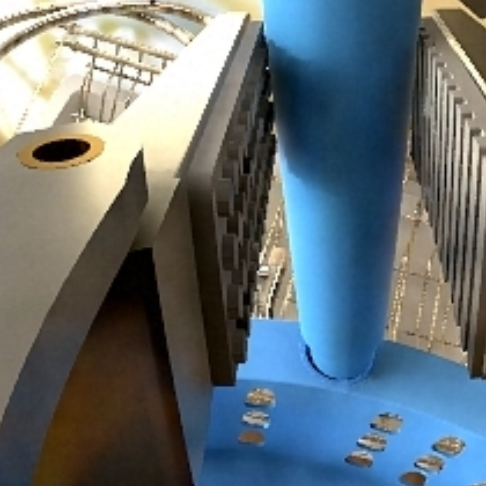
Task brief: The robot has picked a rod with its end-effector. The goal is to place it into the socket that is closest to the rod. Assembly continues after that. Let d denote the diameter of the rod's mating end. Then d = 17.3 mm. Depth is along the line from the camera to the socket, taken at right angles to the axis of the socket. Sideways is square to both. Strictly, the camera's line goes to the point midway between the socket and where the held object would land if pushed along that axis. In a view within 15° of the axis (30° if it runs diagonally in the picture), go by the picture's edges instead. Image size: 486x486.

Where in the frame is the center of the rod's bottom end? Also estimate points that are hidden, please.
(343, 350)

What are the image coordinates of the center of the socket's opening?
(340, 346)

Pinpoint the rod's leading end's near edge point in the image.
(329, 377)

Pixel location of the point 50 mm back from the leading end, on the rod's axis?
(343, 261)

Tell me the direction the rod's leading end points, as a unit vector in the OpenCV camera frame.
[0.03, 0.69, 0.72]

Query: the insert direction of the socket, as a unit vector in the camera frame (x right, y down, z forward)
[-0.15, 0.66, 0.73]

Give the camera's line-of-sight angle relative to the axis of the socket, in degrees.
23 degrees

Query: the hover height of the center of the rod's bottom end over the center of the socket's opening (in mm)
2.0 mm

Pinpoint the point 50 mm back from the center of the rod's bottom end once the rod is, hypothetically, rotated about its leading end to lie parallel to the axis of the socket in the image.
(385, 268)

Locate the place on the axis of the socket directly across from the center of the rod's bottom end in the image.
(342, 344)

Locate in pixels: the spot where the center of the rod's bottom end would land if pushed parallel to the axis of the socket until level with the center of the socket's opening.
(342, 352)

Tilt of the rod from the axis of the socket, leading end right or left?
right

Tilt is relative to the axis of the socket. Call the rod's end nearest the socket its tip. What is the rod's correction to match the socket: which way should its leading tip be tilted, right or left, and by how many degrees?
Left, 10 degrees

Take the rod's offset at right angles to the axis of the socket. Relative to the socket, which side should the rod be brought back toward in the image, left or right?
Left

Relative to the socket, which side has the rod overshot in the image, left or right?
Right
